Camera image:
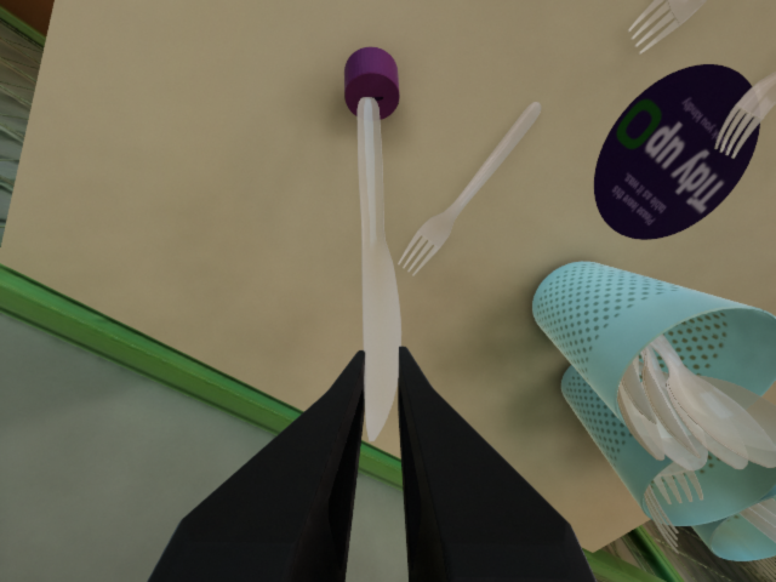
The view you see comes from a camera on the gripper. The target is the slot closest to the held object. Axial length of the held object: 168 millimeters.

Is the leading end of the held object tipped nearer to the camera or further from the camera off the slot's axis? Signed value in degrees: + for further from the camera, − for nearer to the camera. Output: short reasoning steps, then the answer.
Leading end at (367, 97)
50 mm back along its center line: (371, 173)
If it were straight, that would be at (370, 179)
The difference has a component of 6.3 px nearer to the camera
At about 1.21 px/mm, that's 6.3 / 1.21 = 5.2 mm
Its tail end leans asin(5.2 / 50) = 6° that way, so its leading end points further from the camera
Final answer: 6

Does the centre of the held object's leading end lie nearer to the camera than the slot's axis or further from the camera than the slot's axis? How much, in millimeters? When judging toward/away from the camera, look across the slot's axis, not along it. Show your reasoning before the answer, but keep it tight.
Leading end at (367, 97), slot at (372, 99)
Gap along the axis ≈ 4.7 mm
Pushed straight in, it lands at (367, 90)
Its miss has a component of 9.3 px nearer to the camera
Scale that way ≈ 1.6 px/mm
Offset = 9.3 / 1.6 = 5.8 mm
Final answer: nearer, 5.8 mm

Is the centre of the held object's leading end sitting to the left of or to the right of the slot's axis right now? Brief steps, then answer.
Leading end at (367, 97), slot at (372, 99)
Gap along the axis ≈ 4.7 mm
Pushed straight in, it lands at (367, 90)
Its miss has a component of 4.6 px to the left
Scale that way ≈ 1.79 px/mm
Offset = 4.6 / 1.79 = 2.6 mm
Final answer: left

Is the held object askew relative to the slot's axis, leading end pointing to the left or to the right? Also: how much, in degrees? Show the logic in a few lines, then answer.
Leading end at (367, 97)
50 mm back along its center line: (371, 173)
If it were straight, that would be at (370, 179)
The difference has a component of 1.1 px to the right
At about 2.0 px/mm, that's 1.1 / 2.0 = 0.6 mm
Its tail end leans asin(0.6 / 50) = 1° that way, so its leading end points to the left
Final answer: left, 1 degree
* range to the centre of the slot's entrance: 19.1 cm
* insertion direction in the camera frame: [-0.05, -0.98, 0.19]
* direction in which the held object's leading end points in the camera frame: [-0.06, -0.95, 0.30]
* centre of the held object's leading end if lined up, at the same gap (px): (372, 106)
